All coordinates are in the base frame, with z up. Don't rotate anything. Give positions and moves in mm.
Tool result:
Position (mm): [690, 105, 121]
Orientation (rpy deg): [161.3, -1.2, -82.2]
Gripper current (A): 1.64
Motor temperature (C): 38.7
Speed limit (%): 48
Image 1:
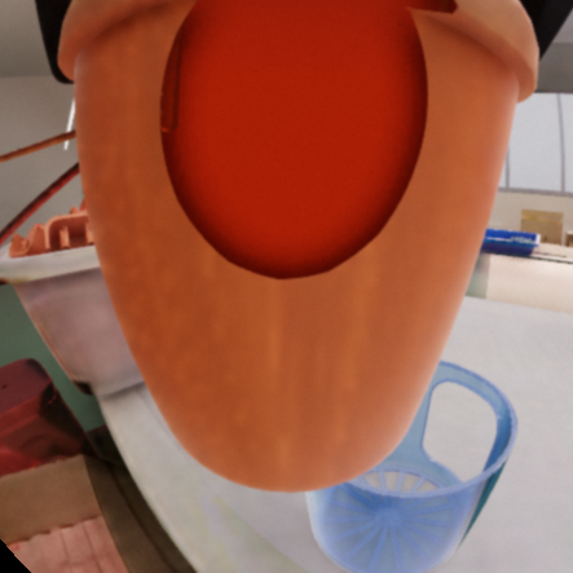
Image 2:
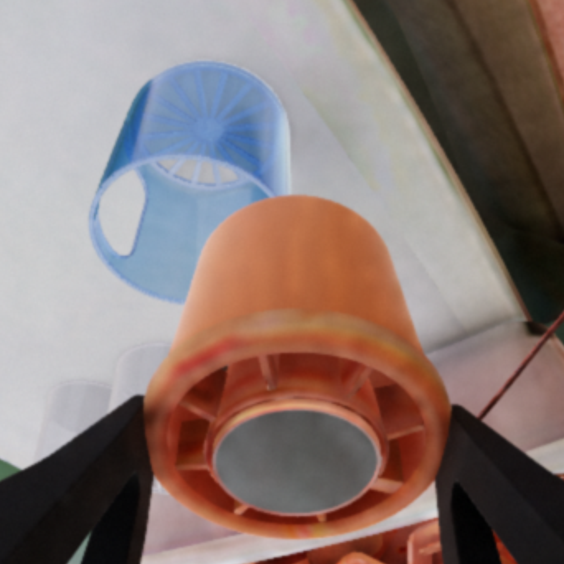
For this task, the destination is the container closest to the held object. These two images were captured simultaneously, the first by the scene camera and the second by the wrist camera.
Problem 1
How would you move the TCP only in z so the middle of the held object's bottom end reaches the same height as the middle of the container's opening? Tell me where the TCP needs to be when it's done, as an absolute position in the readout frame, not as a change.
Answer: [690, 105, 104]

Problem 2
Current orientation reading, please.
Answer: [161.3, -1.2, -82.2]

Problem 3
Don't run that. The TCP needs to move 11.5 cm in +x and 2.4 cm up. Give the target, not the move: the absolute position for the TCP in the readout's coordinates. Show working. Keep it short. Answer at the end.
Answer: Now at [690, 105, 121]
Move by [115, 0, 24]
x: 690 + 115 = 805
y: 105 + 0 = 105
z: 121 + 24 = 145
=> [805, 105, 145]
